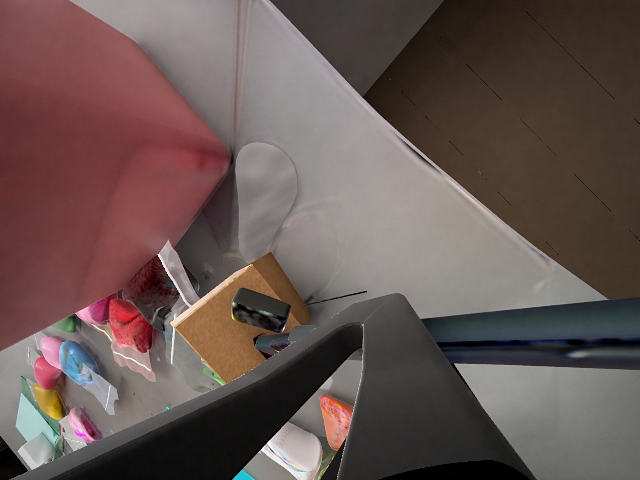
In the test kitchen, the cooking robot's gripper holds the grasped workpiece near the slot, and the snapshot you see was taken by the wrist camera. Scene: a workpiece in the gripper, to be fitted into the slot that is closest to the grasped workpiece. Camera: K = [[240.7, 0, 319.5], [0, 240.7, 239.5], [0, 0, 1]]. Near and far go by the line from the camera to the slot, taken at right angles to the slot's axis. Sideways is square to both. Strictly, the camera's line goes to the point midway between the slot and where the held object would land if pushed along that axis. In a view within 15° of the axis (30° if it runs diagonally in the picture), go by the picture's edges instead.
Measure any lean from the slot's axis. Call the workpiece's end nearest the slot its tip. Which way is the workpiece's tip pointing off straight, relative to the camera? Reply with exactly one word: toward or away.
toward

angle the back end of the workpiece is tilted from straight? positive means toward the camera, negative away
-6.0°

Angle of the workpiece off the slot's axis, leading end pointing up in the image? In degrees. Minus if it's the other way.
-9.3

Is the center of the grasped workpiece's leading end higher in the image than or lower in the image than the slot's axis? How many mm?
0.5 mm higher
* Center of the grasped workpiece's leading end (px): [268, 346]
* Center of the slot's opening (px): [267, 347]
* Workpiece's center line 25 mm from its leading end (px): [302, 346]
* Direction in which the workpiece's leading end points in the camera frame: [-0.66, 0.31, 0.68]
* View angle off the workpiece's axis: 30.3 degrees
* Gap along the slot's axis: 1.5 mm
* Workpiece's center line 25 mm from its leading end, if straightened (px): [293, 355]
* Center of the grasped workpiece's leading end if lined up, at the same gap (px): [268, 348]
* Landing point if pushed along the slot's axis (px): [267, 346]
